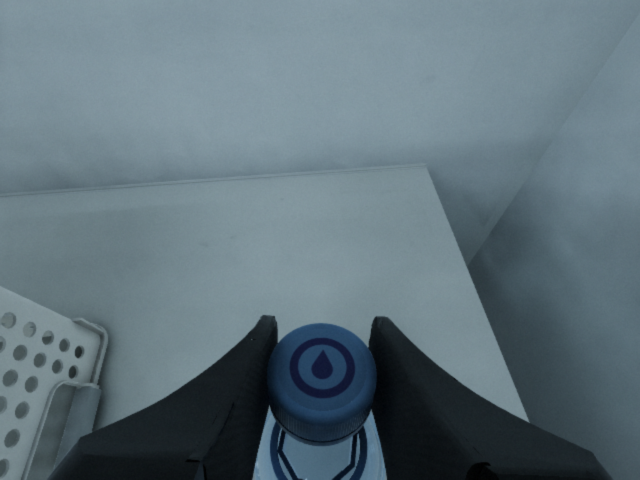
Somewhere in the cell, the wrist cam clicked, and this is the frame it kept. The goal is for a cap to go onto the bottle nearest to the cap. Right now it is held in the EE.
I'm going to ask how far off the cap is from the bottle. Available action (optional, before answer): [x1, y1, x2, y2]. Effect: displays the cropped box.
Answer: [200, 230, 450, 480]
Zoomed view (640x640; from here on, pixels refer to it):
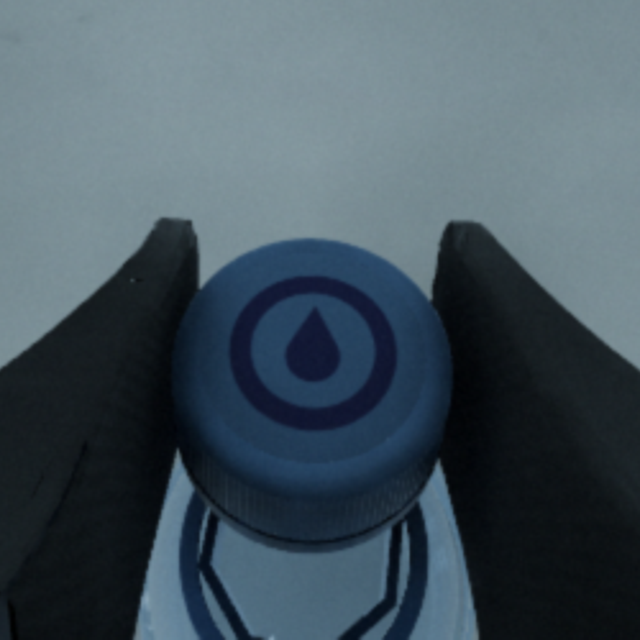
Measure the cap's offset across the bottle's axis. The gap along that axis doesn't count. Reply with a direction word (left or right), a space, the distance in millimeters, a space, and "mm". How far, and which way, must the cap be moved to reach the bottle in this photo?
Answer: left 0.9 mm
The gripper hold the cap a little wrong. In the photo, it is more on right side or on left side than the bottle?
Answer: Right side
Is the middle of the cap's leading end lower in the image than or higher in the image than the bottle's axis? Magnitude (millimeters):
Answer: Higher, 12.2 mm
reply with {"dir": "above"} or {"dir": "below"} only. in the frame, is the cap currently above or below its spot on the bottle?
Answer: {"dir": "above"}
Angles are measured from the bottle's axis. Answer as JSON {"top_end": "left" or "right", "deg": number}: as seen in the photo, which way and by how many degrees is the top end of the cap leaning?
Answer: {"top_end": "right", "deg": 2}
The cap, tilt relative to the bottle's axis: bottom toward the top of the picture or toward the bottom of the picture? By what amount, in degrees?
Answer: Down, 15°
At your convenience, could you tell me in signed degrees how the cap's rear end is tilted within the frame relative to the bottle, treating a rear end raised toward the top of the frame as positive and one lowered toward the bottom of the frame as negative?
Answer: +15°
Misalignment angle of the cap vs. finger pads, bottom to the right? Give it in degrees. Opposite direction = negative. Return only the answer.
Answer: 1
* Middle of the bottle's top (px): (302, 537)
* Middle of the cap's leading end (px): (308, 408)
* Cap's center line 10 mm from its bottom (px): (312, 363)
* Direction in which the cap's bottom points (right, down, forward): [-0.03, 0.78, 0.63]
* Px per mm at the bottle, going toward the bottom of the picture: 9.6
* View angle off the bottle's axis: 5°
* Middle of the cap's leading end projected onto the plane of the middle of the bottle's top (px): (309, 428)
